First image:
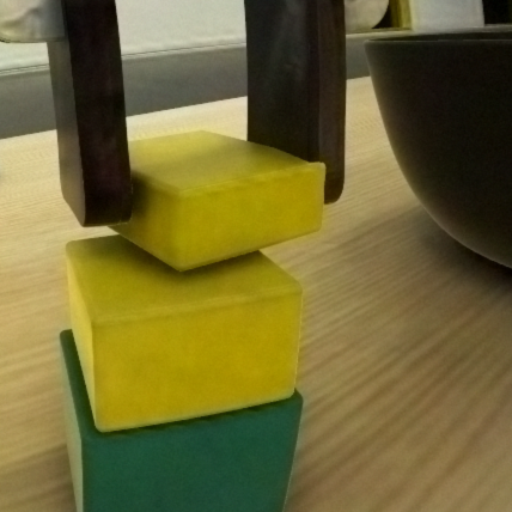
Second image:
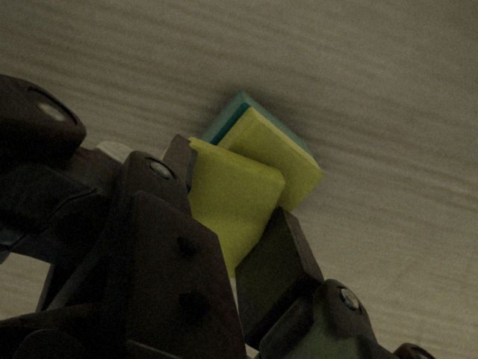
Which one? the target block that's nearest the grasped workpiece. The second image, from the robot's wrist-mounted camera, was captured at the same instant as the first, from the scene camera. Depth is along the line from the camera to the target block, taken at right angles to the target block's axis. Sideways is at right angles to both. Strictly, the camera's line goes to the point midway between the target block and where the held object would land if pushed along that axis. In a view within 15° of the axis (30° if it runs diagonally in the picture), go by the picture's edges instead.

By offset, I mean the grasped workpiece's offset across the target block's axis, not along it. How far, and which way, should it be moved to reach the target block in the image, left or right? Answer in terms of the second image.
12.2 mm right

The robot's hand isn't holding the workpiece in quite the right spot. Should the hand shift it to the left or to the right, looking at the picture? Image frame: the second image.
It should shift it to the right.

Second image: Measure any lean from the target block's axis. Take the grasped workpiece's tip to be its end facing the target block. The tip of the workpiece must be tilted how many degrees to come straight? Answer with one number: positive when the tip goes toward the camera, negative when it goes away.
+4°

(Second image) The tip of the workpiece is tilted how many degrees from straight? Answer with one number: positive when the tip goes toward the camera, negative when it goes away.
-4°

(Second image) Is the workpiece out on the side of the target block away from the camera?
Yes

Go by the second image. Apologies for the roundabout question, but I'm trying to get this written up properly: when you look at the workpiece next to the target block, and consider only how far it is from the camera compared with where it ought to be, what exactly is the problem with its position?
It's too far from the camera

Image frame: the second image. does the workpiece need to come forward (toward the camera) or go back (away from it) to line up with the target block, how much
forward, 1.7 mm

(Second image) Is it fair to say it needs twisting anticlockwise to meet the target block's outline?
No

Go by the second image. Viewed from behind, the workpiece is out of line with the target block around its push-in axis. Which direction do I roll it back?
Clockwise

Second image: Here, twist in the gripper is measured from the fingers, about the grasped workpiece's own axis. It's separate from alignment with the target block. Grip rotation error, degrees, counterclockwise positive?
+15°

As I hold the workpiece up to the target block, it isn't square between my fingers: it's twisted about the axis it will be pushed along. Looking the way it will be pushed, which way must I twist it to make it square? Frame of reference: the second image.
Clockwise

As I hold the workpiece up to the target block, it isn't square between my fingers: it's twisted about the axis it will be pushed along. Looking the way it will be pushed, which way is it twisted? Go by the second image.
Counterclockwise
